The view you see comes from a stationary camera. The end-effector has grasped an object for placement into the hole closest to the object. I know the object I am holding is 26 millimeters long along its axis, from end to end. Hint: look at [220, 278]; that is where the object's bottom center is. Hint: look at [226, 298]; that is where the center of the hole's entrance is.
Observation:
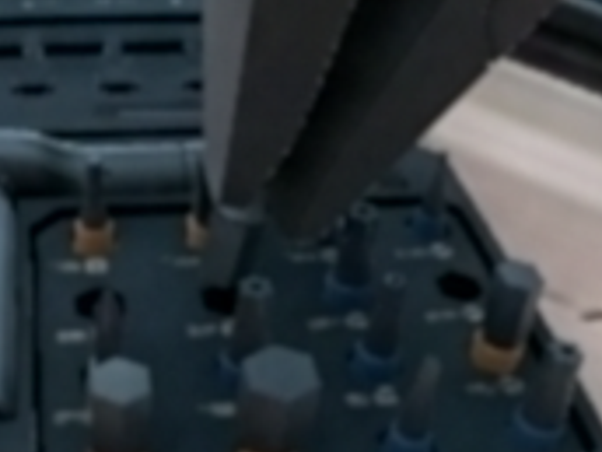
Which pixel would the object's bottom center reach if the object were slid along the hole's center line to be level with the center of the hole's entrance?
[217, 309]

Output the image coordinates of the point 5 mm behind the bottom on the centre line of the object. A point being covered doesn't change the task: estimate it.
[230, 246]

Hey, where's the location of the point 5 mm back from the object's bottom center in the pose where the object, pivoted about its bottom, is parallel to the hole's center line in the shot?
[222, 249]

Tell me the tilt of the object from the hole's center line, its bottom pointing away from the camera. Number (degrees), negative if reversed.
-16

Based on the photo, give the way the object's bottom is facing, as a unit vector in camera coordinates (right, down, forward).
[-0.25, 0.90, 0.36]

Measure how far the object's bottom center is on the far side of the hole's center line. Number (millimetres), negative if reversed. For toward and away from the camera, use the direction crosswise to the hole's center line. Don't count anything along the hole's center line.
-2.6

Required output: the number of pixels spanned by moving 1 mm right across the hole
7.0

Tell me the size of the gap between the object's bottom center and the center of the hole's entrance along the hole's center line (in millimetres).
5.4

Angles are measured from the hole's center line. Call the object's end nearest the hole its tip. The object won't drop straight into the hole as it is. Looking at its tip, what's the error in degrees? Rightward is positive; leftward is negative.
-11°
